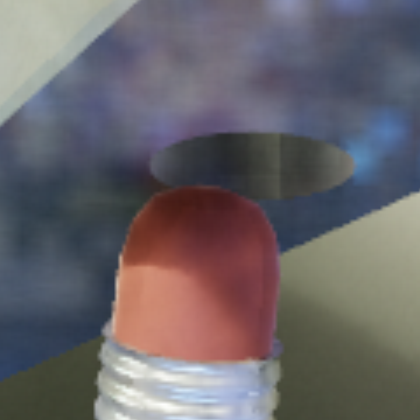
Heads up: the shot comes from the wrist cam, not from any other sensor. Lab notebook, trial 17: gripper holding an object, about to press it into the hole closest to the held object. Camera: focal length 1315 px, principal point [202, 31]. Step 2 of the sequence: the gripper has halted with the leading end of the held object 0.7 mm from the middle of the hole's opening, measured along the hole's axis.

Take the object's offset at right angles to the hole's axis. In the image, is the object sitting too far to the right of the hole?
No
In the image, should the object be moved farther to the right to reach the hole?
Yes
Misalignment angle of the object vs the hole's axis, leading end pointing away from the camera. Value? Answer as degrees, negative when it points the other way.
-27
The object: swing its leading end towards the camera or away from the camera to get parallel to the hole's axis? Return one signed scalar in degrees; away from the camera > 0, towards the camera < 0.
27
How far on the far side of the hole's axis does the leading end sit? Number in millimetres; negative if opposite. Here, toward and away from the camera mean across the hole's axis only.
1
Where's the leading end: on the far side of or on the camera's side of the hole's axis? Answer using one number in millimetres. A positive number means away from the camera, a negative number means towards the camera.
1
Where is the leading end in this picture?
[208, 188]
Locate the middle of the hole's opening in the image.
[252, 168]
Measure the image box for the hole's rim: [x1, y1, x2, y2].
[149, 131, 355, 200]
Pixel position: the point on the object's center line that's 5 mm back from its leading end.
[195, 308]
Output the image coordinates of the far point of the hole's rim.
[250, 200]
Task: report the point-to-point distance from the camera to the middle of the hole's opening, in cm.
5.4 cm
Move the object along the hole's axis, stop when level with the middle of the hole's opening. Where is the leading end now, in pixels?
[208, 172]
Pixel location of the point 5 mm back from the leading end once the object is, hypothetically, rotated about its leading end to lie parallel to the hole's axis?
[206, 309]
